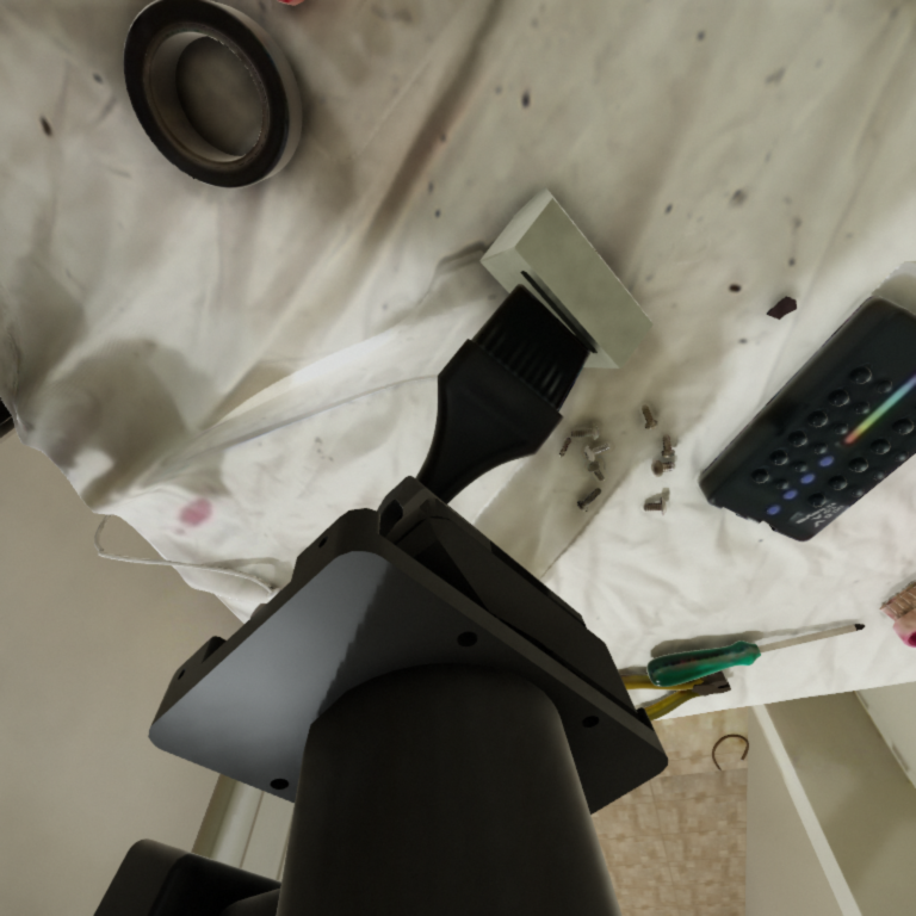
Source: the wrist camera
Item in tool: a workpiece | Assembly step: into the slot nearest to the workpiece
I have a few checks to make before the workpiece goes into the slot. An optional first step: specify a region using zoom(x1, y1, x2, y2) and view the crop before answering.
zoom(340, 240, 700, 600)
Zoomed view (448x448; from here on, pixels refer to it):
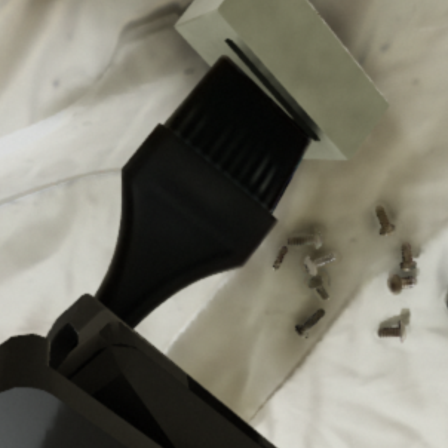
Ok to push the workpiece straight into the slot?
Not yet. Swing the workpiece's back end 6° towards the camera, pivoting on its leading end. Then slide it straight in.
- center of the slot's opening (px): (274, 92)
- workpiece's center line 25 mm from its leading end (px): (222, 162)
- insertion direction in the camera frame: [0.60, -0.80, 0.10]
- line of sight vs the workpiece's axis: 72°
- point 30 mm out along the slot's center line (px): (217, 168)
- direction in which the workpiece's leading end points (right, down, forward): [0.59, -0.81, 0.00]
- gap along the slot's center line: 2.0 mm
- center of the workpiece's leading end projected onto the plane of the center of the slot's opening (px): (274, 93)
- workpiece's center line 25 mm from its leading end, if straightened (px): (223, 160)
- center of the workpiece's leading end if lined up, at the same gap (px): (270, 97)
